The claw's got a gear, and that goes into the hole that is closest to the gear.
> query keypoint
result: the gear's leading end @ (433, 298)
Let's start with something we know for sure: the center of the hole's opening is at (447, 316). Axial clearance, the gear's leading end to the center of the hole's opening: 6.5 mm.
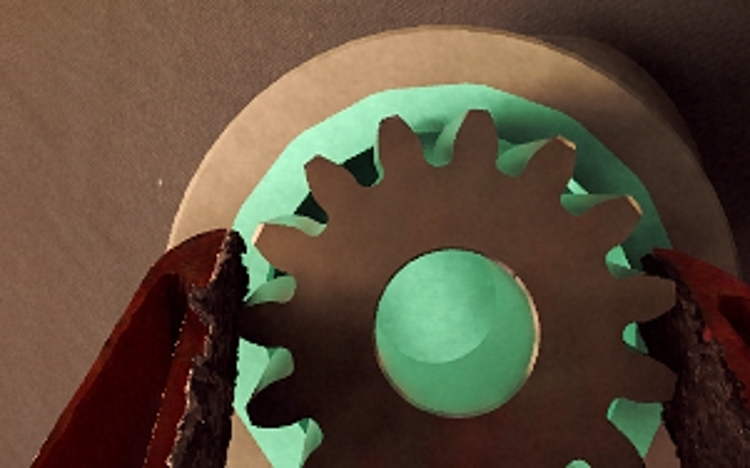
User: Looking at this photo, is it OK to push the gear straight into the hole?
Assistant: No. Swing the gear's rear end 6 deg down in the image, pivoting on its leading end. Move the gear 2.3 mm right and 3.8 mm down in the image. Then guide it straight in.
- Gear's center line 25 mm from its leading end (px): (454, 330)
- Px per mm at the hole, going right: 7.8
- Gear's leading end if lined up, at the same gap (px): (452, 330)
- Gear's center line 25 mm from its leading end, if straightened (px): (453, 358)
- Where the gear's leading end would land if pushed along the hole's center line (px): (429, 286)
